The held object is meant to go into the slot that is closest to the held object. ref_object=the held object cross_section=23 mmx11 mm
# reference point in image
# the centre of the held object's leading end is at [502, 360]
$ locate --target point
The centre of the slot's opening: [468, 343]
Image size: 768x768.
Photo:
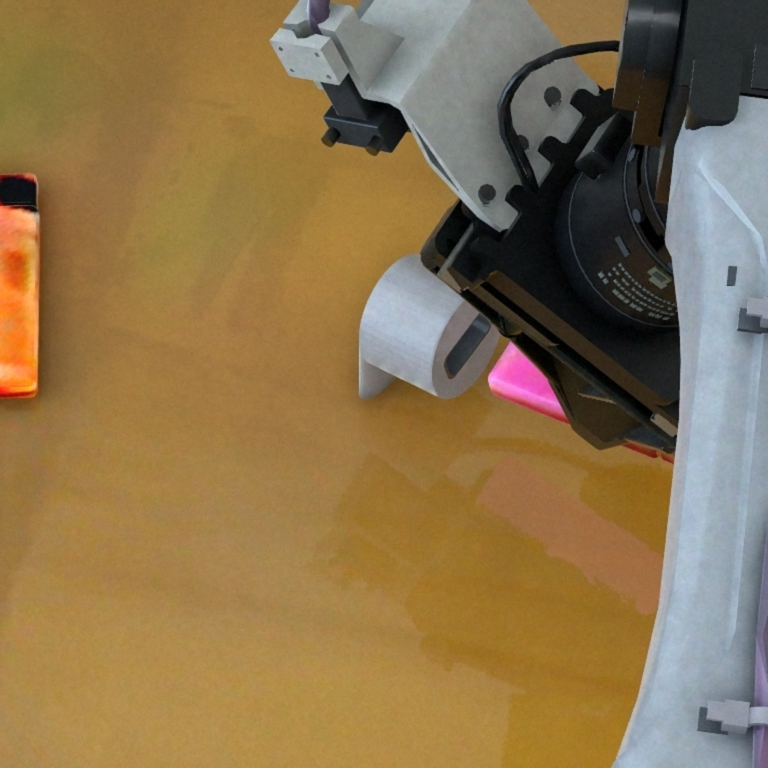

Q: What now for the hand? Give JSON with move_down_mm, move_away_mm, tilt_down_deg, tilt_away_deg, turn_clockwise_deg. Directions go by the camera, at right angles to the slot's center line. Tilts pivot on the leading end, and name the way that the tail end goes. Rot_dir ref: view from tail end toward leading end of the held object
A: {"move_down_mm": -0.2, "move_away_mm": 3.1, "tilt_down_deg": 3, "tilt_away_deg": -4, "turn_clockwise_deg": -2}
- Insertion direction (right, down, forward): [-0.79, -0.39, 0.48]
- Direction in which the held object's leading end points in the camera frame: [-0.84, -0.34, 0.42]
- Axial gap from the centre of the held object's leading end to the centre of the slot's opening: 16.4 mm
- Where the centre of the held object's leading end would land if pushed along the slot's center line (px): [464, 342]
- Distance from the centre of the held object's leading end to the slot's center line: 3.1 mm
